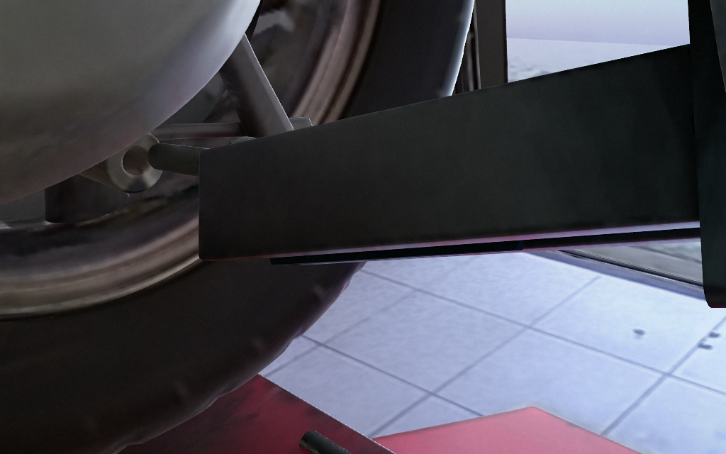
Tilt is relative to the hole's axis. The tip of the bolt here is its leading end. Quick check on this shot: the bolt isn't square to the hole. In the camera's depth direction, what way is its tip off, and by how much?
Away from the camera, 2°
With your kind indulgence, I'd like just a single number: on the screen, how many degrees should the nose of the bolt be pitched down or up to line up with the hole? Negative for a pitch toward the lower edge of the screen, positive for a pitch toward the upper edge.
+4°
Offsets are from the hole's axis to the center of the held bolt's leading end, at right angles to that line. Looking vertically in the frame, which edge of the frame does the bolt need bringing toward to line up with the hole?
The bottom edge
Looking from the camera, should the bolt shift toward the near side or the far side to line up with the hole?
Far side
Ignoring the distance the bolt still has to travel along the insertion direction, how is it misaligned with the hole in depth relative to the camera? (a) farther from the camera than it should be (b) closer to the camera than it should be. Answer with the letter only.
b
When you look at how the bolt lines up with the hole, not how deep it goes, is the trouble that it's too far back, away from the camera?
No
